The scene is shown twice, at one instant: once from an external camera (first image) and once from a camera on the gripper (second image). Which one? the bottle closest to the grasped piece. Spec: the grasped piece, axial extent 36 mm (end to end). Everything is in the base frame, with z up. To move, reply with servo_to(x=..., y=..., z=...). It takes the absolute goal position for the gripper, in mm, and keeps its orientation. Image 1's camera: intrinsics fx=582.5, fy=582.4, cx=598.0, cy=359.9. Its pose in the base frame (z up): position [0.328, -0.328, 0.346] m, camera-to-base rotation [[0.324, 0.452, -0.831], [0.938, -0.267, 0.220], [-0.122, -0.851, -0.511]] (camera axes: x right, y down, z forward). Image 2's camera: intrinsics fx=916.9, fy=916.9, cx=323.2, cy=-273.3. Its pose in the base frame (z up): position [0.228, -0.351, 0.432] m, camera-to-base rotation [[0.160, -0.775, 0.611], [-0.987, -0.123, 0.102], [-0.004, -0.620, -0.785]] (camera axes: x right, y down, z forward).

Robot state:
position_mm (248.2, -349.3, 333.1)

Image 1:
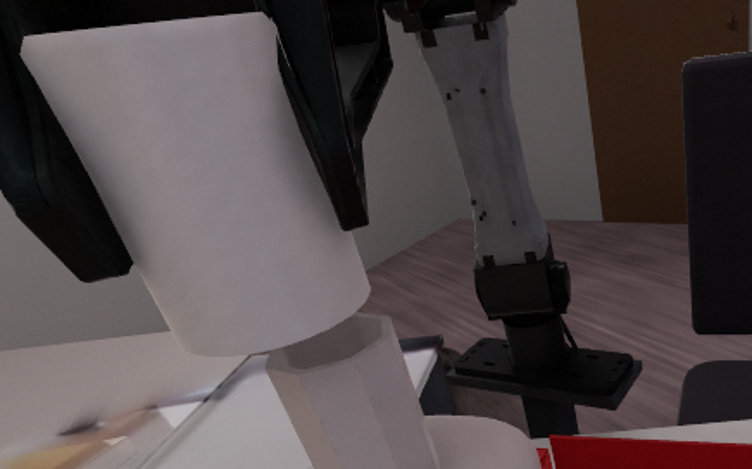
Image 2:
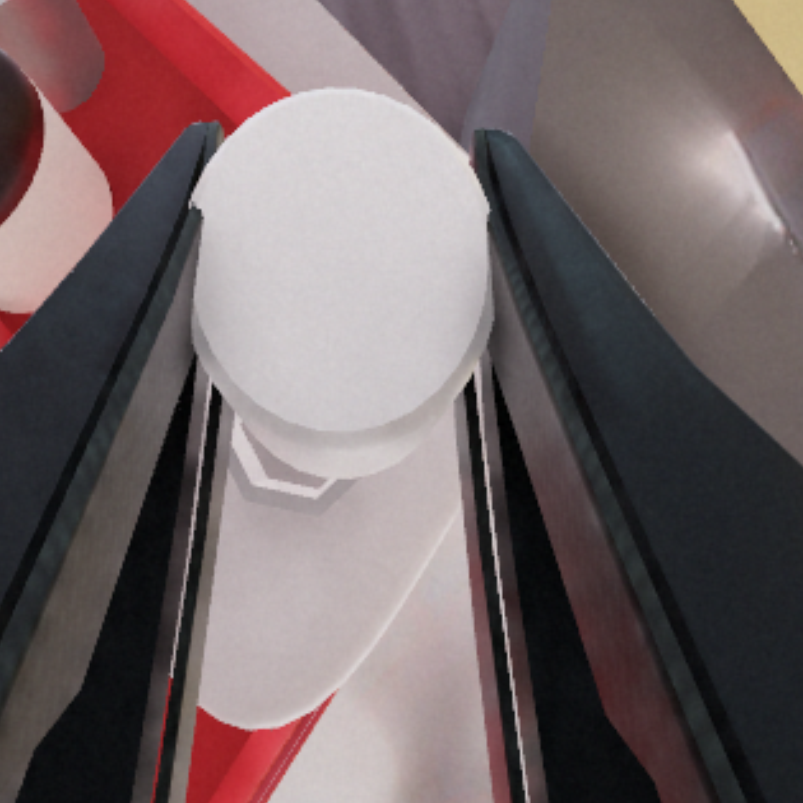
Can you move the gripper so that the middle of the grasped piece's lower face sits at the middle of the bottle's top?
servo_to(x=241.6, y=-345.7, z=323.4)
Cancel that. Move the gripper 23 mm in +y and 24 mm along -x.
servo_to(x=224.2, y=-326.3, z=333.1)
